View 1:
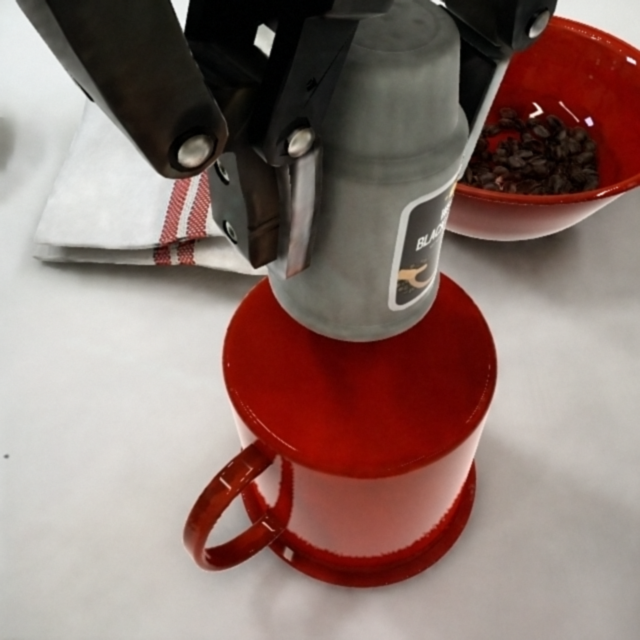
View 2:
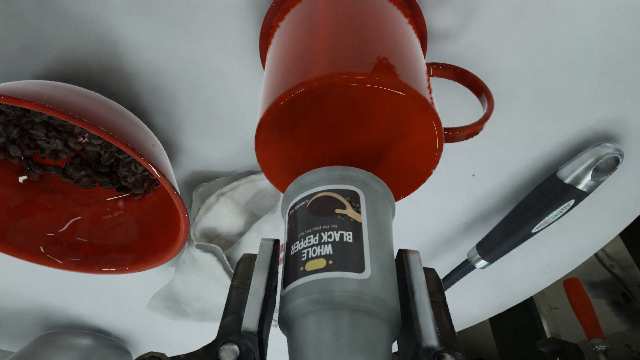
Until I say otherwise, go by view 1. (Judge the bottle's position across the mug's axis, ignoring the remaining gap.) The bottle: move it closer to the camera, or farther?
Closer
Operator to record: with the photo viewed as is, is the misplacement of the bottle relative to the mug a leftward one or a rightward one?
Leftward
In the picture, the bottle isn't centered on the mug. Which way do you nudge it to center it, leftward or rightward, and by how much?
Rightward, 3 mm
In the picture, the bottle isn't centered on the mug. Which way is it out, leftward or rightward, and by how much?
Leftward, 3 mm
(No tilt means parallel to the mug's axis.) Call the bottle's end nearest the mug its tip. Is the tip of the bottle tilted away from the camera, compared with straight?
Yes
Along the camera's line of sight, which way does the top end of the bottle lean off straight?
Toward the camera
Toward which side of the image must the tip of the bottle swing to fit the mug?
Right
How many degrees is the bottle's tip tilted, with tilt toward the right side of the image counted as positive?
-2.5°
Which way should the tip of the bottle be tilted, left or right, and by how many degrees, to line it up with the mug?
Right, 2.5 degrees
